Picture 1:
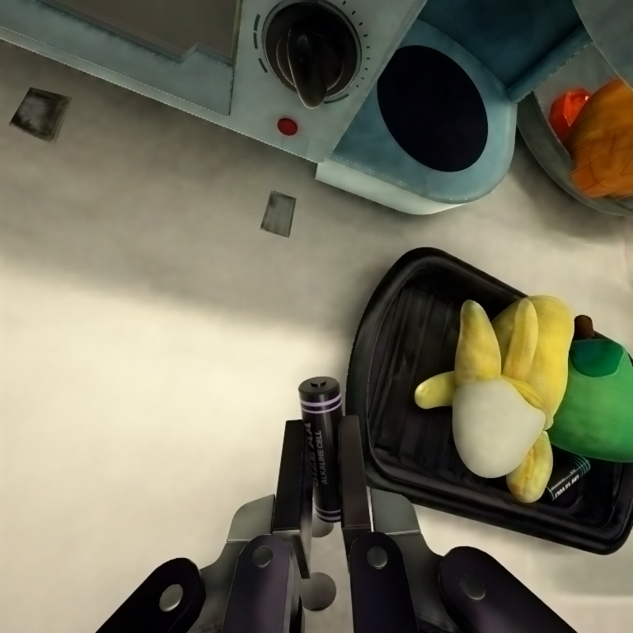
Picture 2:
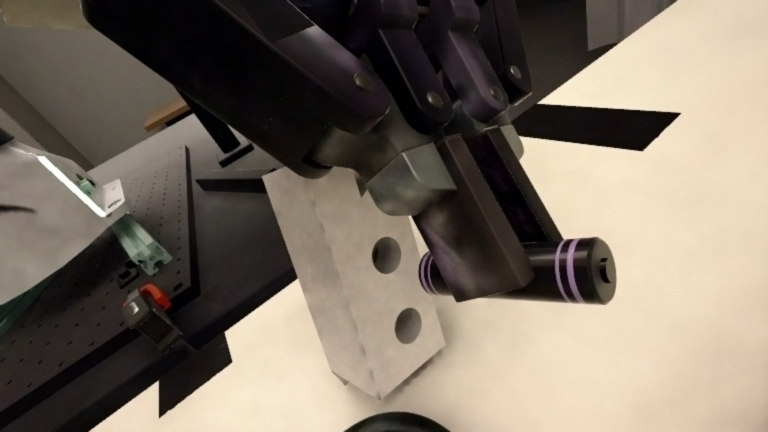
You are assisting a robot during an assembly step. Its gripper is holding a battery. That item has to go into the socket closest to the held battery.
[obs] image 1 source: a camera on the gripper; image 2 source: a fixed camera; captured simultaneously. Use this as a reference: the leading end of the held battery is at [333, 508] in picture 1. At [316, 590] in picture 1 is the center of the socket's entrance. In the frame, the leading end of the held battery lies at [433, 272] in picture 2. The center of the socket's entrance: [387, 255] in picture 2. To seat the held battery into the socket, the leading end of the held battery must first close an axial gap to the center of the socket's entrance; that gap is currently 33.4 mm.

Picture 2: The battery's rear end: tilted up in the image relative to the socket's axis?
yes
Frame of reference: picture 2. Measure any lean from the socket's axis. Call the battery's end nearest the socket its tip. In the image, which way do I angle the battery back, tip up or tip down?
Tip up
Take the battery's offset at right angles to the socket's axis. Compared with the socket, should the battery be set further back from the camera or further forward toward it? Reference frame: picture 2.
Further back
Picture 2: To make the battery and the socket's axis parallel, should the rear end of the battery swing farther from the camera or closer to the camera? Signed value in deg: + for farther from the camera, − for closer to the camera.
0
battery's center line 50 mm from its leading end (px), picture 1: [317, 381]
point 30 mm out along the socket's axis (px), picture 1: [311, 518]
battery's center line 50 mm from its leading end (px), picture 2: [609, 270]
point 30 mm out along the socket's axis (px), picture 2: [441, 259]
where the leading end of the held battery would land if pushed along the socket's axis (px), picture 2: [371, 265]
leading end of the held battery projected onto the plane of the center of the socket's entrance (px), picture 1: [338, 587]
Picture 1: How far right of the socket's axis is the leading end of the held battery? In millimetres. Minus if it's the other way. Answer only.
8.4
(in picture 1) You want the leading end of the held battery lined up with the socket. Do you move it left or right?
left
